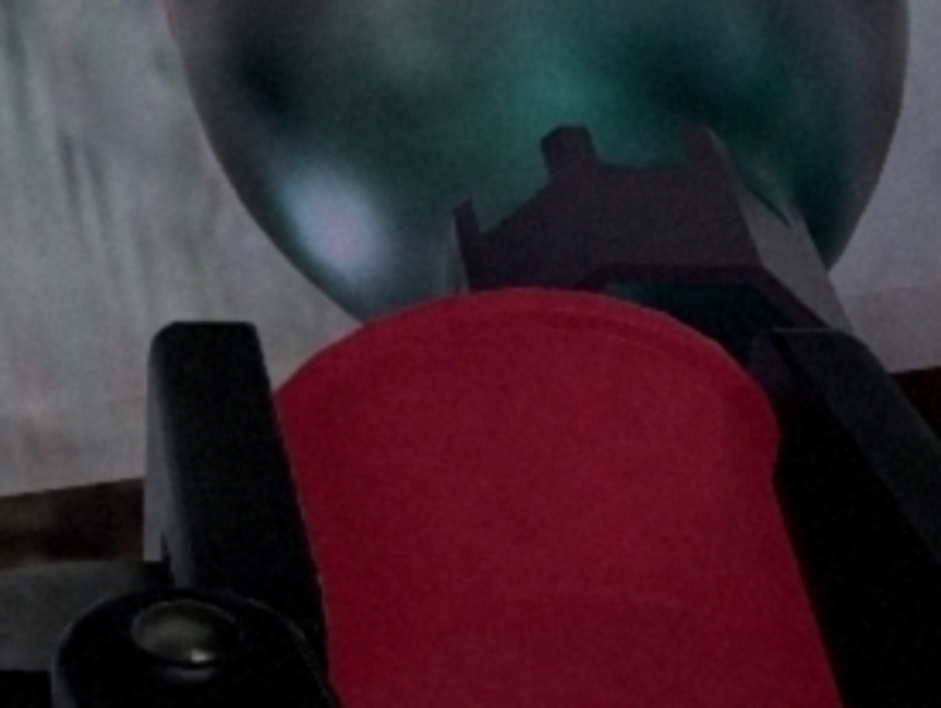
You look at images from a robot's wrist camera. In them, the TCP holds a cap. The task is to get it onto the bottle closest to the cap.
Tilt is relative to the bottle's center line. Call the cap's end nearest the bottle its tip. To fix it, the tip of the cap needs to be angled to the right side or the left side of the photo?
It needs to be angled to the left side.
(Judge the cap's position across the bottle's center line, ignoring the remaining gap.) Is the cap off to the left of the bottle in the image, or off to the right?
It's off to the left.
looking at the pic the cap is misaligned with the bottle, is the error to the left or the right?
to the left
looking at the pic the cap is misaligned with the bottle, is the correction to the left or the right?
to the right
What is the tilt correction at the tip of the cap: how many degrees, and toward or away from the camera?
9° away from the camera
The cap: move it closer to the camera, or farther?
Farther
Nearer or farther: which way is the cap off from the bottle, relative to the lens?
Nearer
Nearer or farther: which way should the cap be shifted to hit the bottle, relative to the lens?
Farther
